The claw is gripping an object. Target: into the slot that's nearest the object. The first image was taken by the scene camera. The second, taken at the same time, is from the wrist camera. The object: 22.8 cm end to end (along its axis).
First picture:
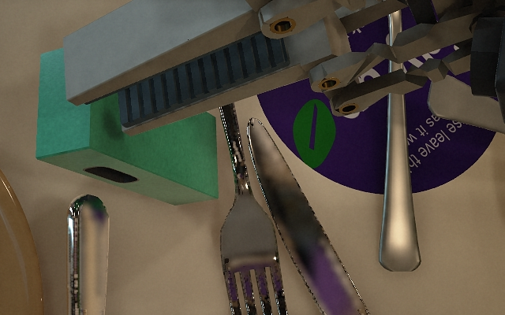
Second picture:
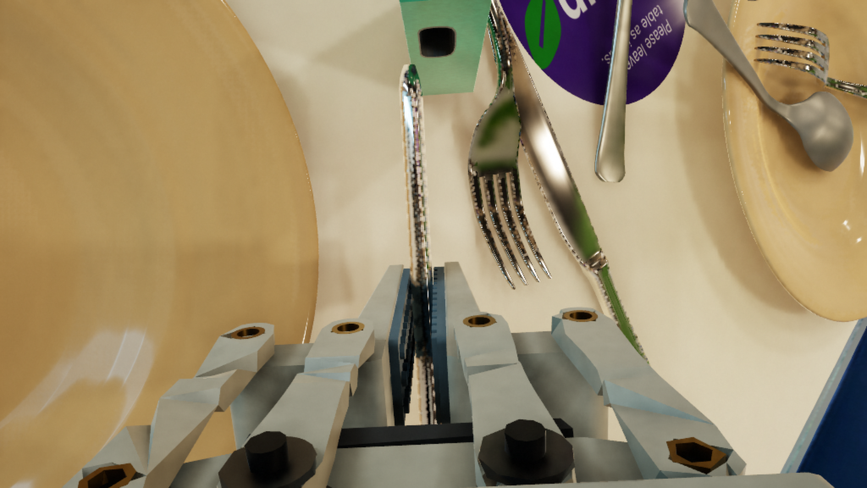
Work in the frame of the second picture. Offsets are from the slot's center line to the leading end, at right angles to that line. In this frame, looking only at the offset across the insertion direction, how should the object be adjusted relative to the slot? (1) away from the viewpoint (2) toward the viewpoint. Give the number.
1
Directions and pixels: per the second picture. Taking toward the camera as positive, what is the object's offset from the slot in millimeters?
2.6 mm
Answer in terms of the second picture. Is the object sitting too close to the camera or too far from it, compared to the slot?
Too close
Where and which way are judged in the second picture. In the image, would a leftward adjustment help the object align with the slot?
No
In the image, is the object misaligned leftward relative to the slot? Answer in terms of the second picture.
Yes
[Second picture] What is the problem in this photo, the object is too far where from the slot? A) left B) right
A
